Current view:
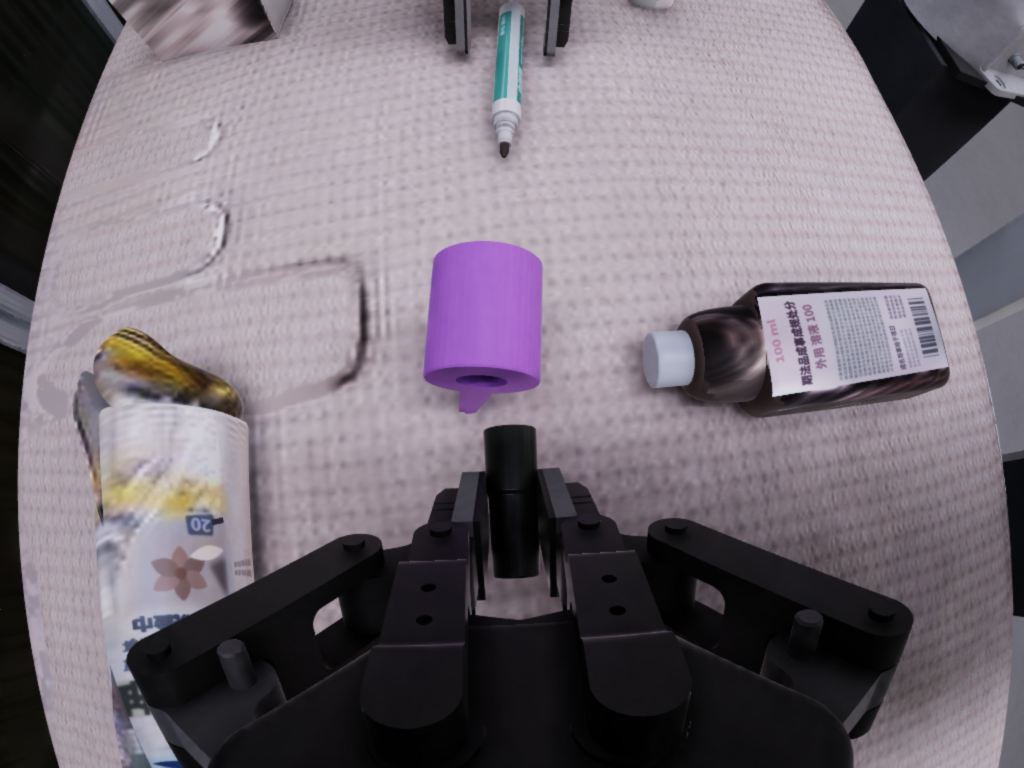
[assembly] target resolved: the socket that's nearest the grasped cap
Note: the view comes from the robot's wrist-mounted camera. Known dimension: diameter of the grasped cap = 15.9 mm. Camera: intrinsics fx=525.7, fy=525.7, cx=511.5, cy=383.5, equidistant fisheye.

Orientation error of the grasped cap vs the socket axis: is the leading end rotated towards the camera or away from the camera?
Away
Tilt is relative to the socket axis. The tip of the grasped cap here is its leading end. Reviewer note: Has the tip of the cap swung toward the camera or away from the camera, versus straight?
The tip has swung 3° away from the camera.
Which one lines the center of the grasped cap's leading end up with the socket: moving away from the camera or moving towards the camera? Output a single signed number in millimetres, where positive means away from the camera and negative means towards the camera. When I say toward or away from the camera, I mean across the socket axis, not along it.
7.4
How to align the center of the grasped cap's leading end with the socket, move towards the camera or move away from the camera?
Away
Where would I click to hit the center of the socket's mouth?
(481,381)
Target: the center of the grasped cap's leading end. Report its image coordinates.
(509,429)
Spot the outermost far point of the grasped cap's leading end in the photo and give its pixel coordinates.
(508,434)
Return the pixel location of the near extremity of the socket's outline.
(481,375)
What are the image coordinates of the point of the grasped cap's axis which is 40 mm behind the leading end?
(516,563)
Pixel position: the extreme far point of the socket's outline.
(482,387)
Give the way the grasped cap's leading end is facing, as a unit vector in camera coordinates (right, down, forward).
[-0.05, -0.96, 0.28]
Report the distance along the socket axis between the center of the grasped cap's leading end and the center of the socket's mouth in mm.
16.2 mm
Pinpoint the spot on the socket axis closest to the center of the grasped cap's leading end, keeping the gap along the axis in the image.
(479,431)
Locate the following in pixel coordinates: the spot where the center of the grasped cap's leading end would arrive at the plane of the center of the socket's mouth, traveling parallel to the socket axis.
(511,377)
